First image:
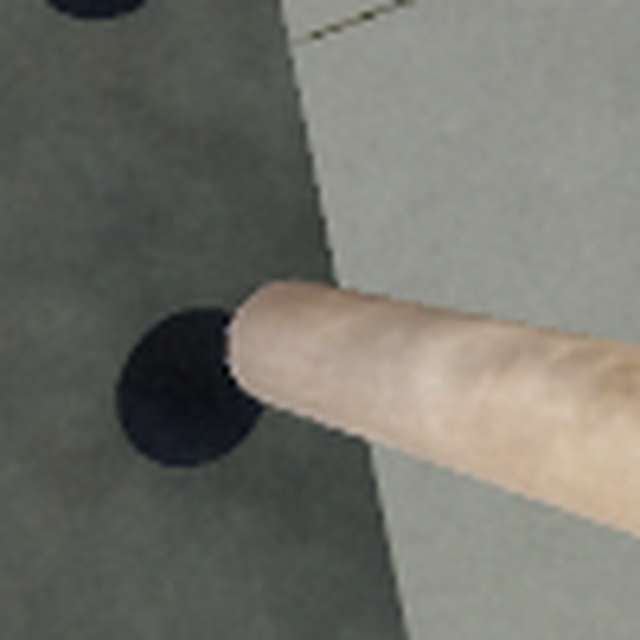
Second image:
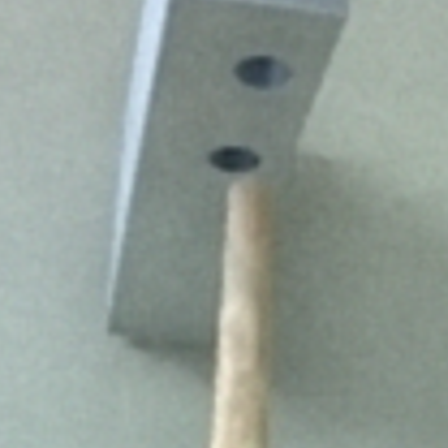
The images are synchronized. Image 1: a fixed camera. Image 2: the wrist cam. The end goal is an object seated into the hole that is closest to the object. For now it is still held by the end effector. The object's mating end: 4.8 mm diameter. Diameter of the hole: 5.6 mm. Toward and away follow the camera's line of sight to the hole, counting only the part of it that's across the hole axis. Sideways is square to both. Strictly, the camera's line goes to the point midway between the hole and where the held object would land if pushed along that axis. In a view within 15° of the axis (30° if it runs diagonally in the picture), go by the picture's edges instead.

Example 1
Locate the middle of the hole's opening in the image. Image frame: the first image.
(194, 388)
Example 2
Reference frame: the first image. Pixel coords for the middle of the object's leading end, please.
(282, 341)
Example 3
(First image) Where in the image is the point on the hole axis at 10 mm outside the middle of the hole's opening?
(308, 451)
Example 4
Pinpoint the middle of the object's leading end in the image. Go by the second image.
(250, 189)
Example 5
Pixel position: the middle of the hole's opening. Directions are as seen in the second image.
(234, 160)
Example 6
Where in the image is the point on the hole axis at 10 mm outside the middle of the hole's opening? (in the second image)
(230, 234)
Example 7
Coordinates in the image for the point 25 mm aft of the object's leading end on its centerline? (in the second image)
(243, 383)
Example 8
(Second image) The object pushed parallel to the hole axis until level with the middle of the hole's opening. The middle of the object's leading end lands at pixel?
(252, 150)
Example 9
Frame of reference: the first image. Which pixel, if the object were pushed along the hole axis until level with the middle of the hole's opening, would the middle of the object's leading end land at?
(223, 311)
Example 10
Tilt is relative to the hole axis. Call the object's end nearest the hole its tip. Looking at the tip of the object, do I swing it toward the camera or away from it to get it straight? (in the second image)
Toward
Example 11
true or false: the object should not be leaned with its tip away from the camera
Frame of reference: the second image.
true
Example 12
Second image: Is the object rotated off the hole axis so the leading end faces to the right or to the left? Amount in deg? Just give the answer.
Left, 1 deg
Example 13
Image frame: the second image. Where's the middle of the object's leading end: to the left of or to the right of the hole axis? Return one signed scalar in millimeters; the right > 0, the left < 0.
1.9
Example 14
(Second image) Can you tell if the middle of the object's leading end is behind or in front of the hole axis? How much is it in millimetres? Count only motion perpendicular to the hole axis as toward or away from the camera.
In front, 2.1 mm
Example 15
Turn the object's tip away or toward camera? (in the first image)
toward
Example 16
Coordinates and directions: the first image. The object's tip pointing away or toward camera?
away
